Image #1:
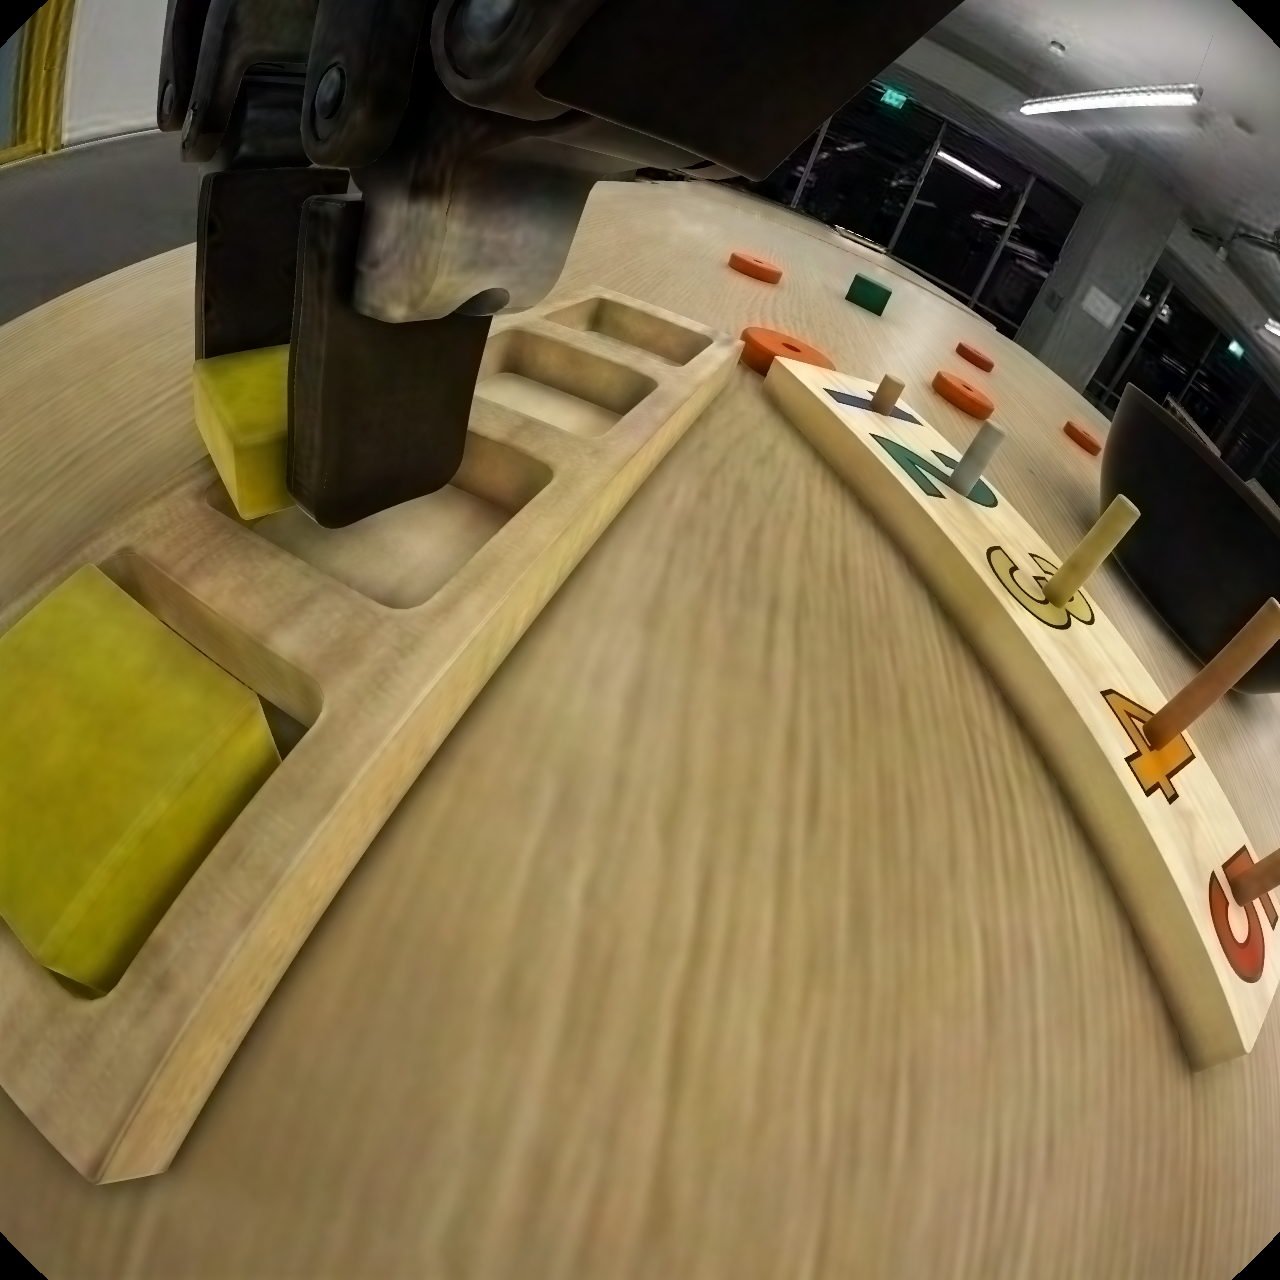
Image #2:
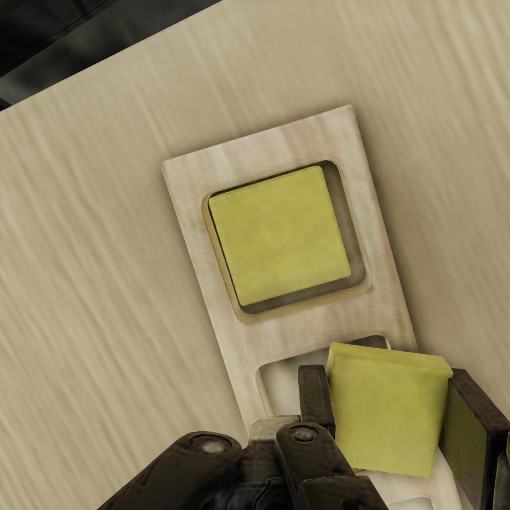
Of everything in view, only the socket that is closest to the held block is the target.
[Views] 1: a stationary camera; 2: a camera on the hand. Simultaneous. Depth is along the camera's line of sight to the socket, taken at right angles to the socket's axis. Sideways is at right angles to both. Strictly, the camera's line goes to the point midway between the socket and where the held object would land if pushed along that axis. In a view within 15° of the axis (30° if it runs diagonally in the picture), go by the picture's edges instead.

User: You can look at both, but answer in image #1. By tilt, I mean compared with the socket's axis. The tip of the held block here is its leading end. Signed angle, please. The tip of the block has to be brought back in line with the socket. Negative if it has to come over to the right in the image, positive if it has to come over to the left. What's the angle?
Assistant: -2°
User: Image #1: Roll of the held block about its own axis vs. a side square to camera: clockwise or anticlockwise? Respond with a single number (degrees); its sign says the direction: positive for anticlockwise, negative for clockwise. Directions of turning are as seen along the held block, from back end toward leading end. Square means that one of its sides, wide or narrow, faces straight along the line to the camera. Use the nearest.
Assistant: 20
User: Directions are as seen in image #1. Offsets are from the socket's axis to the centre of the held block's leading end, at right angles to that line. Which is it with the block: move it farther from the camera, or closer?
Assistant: Move it closer to the camera, 7.1 mm.
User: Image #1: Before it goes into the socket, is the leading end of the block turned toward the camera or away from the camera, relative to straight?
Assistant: toward
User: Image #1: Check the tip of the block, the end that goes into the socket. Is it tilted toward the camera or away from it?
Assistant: Toward the camera
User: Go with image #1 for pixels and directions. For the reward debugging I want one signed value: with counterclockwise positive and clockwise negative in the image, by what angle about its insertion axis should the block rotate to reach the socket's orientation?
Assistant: 24°
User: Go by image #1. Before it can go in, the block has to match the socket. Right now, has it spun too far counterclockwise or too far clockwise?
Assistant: clockwise
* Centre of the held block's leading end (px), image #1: [316, 442]
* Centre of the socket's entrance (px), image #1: [381, 476]
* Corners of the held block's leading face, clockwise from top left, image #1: [194, 424], [369, 389], [460, 469], [242, 526]
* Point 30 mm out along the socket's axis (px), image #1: [396, 265]
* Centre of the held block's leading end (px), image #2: [376, 400]
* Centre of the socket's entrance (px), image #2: [337, 412]
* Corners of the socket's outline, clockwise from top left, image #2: [251, 367], [387, 331], [421, 456], [289, 489]
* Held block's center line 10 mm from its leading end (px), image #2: [383, 417]
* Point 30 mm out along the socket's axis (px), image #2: [347, 464]
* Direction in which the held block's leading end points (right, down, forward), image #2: [0.02, -0.22, 0.98]
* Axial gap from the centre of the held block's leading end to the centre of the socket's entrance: 1.9 mm
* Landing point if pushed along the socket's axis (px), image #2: [375, 397]
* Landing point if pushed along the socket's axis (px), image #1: [317, 454]
